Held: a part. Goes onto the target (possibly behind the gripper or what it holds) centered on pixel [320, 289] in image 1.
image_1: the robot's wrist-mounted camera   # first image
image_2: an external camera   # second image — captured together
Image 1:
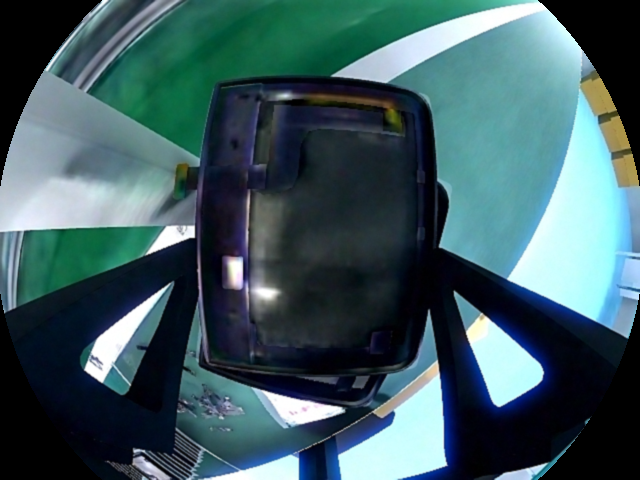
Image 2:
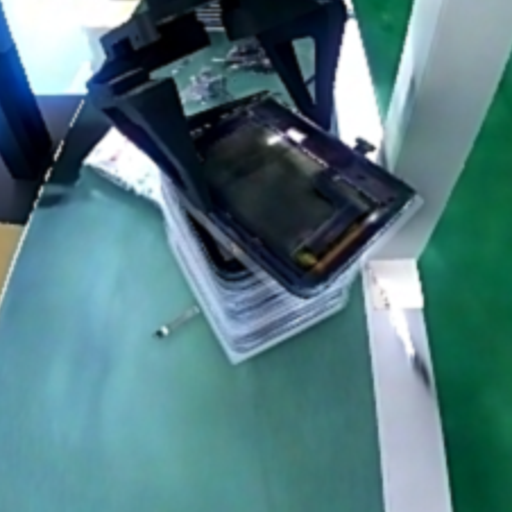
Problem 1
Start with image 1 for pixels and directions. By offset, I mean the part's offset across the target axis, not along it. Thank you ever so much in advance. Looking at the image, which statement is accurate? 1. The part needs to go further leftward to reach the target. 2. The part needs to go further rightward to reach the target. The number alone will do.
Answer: 2
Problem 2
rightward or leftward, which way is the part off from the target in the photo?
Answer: leftward
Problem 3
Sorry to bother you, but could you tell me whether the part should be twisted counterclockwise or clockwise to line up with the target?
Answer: Clockwise
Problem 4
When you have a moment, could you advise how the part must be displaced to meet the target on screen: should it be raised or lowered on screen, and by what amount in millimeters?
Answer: Lowered, 25.2 mm
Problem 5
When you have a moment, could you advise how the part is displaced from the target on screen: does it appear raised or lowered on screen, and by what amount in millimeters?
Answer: Raised, 25.2 mm
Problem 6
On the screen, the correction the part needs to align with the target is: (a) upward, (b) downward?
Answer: (b) downward
